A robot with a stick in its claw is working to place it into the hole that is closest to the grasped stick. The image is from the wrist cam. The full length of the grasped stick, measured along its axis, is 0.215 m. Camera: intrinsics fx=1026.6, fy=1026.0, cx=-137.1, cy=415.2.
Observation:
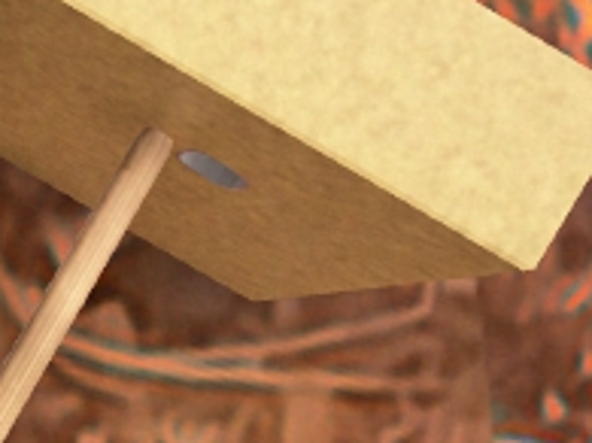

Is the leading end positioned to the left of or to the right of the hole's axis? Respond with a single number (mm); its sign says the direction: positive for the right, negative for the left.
-8.9

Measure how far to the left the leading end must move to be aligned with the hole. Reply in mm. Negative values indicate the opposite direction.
-8.9

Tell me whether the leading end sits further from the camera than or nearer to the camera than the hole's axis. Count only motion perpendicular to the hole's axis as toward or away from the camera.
Nearer

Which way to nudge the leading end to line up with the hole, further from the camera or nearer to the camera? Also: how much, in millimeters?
Further, 5.8 mm

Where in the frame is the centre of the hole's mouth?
(212, 170)

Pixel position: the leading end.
(158, 135)

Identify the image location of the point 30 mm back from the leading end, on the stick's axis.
(50, 321)

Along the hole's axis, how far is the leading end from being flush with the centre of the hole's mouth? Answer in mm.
0.9 mm

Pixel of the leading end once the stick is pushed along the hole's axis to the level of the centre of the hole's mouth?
(161, 130)
